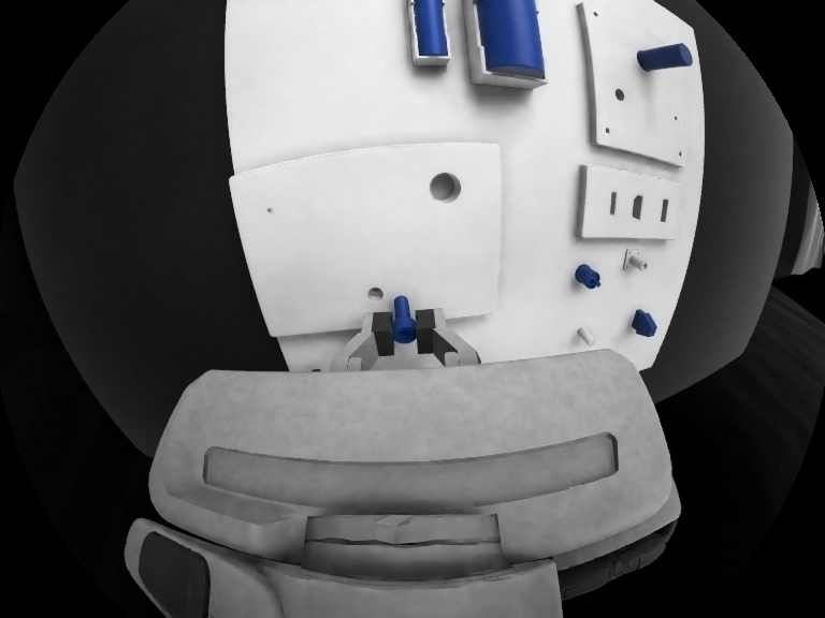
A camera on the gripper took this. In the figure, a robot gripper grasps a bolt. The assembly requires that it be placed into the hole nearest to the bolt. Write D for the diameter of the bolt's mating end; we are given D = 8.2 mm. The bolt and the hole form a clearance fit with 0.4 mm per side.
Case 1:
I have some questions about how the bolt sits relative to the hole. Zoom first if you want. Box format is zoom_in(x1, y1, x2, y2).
zoom_in(330, 240, 450, 360)
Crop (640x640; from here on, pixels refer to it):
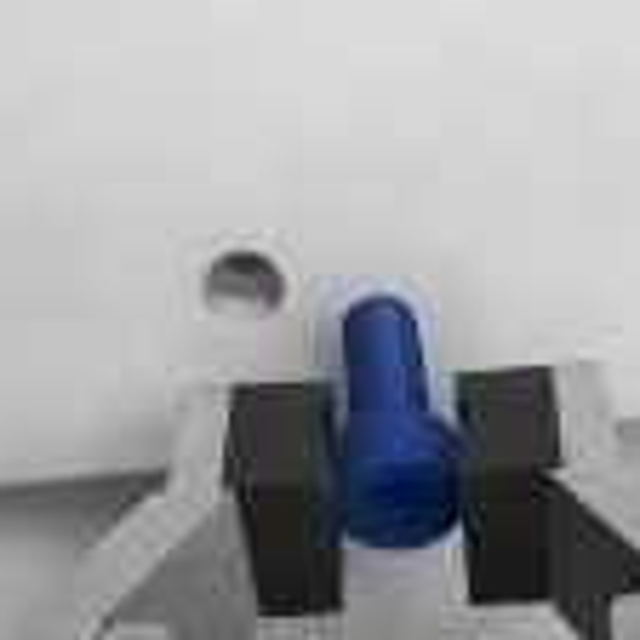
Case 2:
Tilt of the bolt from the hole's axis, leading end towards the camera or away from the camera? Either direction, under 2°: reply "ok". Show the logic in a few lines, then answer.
If it were straight, the bolt would be seen about 27° from end-on
It's seen about 39° from end-on
Its back end leans 39 - 27 = 12° away from the camera, so its leading end points towards the camera
Final answer: towards
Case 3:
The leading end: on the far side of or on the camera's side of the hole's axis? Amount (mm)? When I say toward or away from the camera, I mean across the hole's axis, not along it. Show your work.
Leading end at (379, 324), hole at (242, 290)
Gap along the axis ≈ 4.9 mm
Pushed straight in, it lands at (377, 303)
Its miss has a component of 18.8 px away from the camera
Scale that way ≈ 8.06 px/mm
Offset = 18.8 / 8.06 = 2.3 mm
Final answer: far side, 2.3 mm
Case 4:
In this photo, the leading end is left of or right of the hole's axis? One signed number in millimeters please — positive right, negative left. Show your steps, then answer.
Leading end at (379, 324), hole at (242, 290)
Gap along the axis ≈ 4.9 mm
Pushed straight in, it lands at (377, 303)
Its miss has a component of 134.0 px right
Scale that way ≈ 8.97 px/mm
Offset = 134.0 / 8.97 = 14.9 mm
Final answer: +14.9
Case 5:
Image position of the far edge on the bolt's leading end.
(379, 353)
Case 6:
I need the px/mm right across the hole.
9.0
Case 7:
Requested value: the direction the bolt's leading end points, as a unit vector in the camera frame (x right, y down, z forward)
[-0.10, -0.65, 0.75]
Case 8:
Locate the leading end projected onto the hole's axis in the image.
(241, 310)
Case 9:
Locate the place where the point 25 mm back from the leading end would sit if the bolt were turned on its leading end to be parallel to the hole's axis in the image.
(395, 444)
